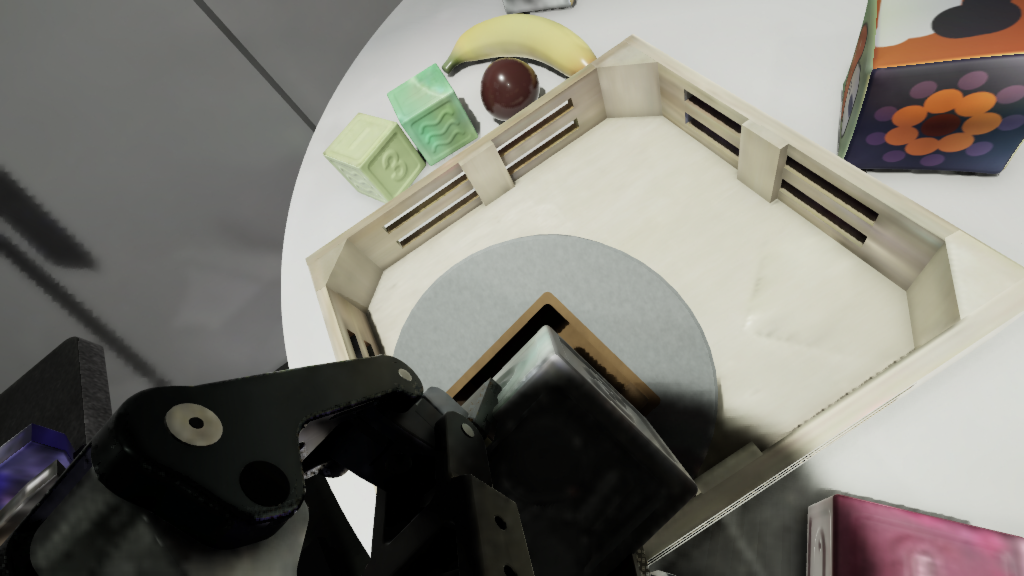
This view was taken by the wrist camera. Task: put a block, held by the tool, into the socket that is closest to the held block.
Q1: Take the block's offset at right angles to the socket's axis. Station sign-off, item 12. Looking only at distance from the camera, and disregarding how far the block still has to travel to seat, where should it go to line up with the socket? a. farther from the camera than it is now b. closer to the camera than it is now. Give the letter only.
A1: b
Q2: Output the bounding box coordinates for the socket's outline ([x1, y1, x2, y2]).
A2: [450, 301, 650, 493]
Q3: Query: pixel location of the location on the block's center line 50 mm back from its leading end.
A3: (555, 487)
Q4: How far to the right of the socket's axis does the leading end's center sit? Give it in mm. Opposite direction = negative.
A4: 0.0
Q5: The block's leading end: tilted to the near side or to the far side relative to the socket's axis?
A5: Far side
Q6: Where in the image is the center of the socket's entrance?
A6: (548, 400)
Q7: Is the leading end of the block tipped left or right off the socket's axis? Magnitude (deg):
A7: Left, 4 degrees
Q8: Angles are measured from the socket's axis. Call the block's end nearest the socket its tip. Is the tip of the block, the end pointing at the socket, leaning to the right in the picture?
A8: No
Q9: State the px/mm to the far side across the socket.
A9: 2.4
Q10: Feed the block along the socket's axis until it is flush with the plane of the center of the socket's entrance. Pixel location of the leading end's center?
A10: (547, 411)
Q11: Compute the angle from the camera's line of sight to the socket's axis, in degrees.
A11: 21 degrees
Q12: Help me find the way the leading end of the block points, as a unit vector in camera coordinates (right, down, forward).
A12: [0.03, -0.06, 1.00]
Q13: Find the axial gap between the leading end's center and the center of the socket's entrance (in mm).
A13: 10.2 mm
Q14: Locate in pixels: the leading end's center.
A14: (546, 422)
